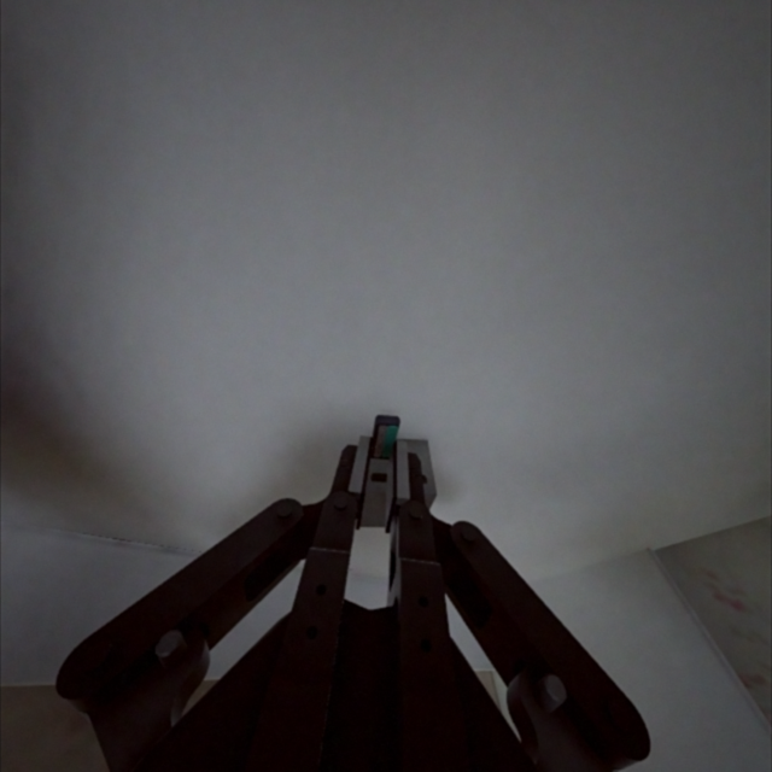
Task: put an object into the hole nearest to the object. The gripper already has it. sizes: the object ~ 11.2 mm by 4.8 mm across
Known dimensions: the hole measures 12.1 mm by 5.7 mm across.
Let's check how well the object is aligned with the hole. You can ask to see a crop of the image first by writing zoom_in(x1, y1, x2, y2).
zoom_in(330, 380, 460, 510)
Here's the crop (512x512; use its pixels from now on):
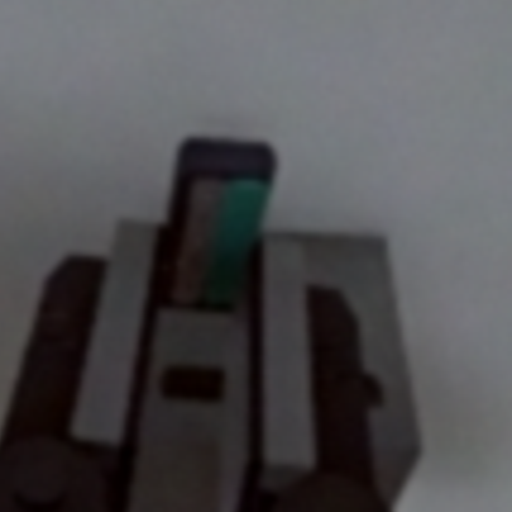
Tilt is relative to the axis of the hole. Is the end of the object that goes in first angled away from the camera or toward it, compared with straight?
away
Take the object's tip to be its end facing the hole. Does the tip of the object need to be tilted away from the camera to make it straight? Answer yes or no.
no
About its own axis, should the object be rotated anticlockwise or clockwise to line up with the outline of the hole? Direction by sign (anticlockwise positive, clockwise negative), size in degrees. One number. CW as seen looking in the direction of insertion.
2
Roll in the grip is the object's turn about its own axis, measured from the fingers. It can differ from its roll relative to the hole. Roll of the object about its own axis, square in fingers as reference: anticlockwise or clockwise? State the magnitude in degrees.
anticlockwise, 4°
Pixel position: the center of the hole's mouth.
(199, 383)
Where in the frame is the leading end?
(195, 295)
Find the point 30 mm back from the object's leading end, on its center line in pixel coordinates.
(219, 191)
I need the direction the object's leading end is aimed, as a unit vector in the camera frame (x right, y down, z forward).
[-0.11, 0.60, 0.79]
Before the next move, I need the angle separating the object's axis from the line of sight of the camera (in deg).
24°
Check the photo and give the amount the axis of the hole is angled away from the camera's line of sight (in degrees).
31°
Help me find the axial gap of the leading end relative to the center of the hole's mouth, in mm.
21.2 mm
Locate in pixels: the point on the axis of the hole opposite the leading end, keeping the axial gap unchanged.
(216, 302)
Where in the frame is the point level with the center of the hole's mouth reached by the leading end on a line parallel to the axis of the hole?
(180, 376)
